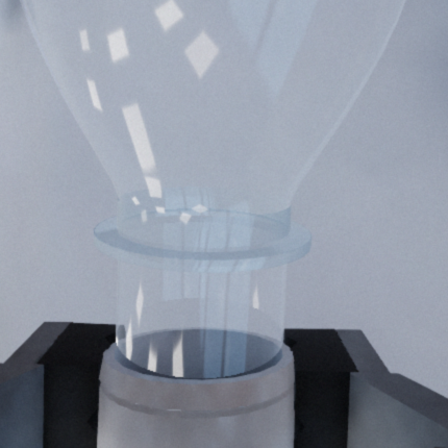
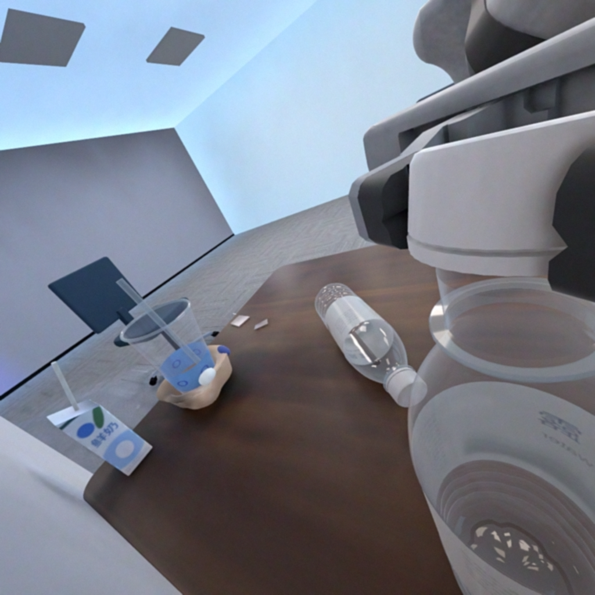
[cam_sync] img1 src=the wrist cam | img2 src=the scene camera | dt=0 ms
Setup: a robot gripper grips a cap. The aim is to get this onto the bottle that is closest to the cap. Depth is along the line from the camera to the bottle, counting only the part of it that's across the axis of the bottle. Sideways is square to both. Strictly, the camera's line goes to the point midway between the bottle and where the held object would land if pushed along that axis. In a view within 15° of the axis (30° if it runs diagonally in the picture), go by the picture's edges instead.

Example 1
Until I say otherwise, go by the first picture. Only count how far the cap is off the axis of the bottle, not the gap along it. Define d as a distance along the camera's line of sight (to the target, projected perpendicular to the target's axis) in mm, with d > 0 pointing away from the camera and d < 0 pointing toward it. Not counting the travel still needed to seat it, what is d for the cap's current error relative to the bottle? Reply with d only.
3

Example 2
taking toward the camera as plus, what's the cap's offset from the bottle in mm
-3 mm

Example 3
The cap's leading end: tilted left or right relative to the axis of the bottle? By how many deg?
0°

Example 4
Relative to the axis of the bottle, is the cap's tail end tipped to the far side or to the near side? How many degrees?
13° to the near side

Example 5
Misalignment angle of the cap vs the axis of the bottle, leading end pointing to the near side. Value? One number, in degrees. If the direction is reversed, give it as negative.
-13

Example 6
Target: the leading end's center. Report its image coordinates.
[199, 349]

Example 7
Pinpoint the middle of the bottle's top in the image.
[204, 239]

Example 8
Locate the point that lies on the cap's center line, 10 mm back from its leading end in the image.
[197, 415]

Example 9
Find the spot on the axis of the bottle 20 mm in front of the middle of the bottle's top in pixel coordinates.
[199, 364]

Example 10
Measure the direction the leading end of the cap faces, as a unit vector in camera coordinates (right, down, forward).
[0.02, -0.98, 0.17]

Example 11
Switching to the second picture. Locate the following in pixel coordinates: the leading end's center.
[498, 243]

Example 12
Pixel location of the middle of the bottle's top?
[511, 315]

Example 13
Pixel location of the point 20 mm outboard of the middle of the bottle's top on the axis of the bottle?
[510, 232]

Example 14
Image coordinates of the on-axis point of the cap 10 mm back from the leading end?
[507, 186]

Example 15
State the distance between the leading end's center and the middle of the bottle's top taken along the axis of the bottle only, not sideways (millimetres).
19

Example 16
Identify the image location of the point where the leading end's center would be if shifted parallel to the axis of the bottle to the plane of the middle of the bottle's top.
[501, 320]

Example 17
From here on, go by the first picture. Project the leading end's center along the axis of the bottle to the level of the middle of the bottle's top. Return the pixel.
[203, 235]
